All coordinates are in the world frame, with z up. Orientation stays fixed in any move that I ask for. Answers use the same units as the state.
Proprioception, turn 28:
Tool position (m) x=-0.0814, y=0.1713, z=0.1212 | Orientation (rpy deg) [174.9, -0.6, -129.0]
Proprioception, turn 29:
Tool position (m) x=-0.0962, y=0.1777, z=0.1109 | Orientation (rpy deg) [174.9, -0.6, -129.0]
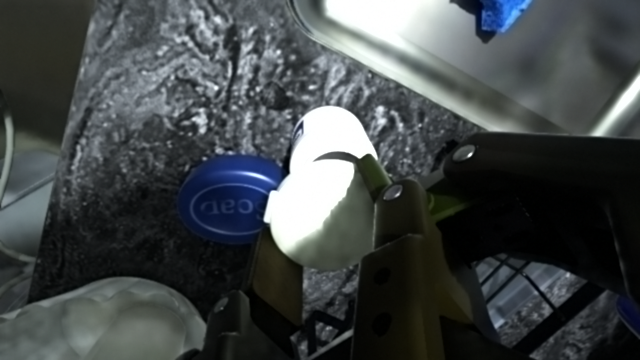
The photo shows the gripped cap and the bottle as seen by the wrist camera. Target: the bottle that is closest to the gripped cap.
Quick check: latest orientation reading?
[174.9, -0.6, -129.0]

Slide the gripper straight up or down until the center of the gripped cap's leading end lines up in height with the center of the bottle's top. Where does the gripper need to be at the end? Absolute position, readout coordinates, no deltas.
x=-0.0962, y=0.1777, z=0.0640

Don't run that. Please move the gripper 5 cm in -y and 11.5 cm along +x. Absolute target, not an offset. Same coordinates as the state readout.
x=0.0188, y=0.1277, z=0.1109
